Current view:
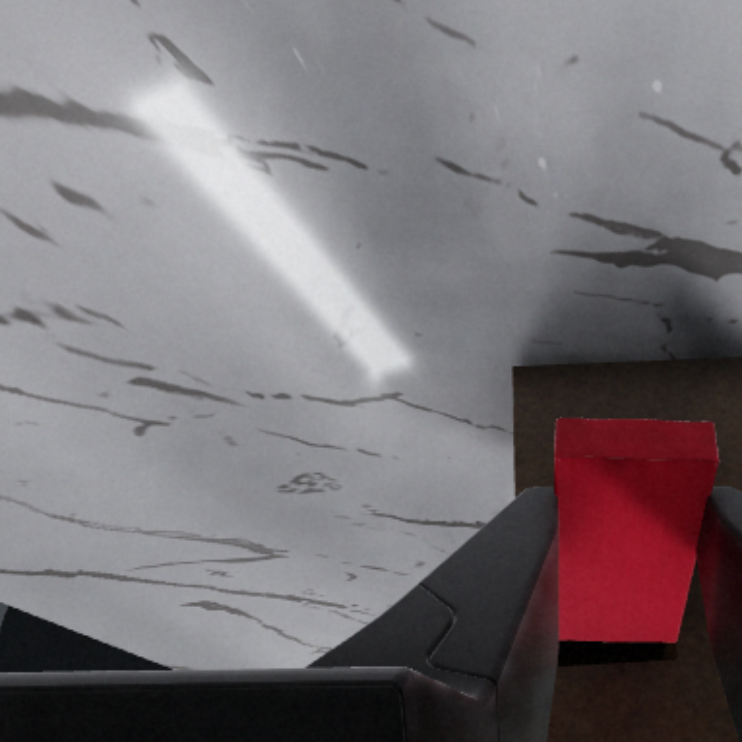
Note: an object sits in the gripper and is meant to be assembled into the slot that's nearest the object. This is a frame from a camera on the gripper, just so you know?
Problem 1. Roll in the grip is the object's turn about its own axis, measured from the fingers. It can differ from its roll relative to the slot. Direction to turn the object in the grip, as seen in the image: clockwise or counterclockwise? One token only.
counterclockwise
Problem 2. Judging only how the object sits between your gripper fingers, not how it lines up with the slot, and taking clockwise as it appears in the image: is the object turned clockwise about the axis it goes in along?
Yes
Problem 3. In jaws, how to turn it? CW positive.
-2°
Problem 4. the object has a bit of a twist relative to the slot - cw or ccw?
cw
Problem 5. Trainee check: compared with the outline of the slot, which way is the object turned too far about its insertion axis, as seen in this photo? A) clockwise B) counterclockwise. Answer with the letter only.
A
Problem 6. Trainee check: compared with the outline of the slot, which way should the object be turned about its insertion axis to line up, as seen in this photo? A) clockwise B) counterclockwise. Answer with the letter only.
B
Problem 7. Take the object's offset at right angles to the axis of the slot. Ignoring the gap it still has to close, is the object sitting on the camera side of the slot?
Yes
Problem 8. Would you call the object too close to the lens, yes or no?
Yes
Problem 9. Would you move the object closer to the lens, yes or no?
No
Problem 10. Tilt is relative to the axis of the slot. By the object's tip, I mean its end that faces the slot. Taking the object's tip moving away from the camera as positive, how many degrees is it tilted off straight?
-6°
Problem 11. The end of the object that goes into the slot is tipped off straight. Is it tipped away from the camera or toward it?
toward
